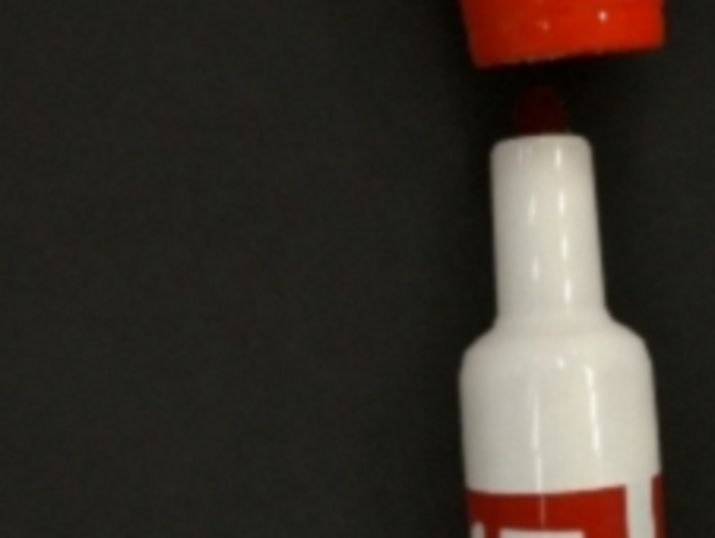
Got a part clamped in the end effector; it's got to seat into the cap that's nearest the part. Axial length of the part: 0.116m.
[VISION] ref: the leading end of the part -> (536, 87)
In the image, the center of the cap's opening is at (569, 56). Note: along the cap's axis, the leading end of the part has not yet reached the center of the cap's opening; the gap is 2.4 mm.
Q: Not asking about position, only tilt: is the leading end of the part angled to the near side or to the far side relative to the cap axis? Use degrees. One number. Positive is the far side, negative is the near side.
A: +12

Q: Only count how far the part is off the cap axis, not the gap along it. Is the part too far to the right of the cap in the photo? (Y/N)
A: N

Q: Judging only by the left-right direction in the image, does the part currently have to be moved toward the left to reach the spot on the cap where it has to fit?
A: No

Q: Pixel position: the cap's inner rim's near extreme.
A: (570, 54)

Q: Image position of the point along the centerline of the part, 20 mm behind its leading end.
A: (551, 308)

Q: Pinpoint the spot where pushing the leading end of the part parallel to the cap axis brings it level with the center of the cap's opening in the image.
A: (533, 61)
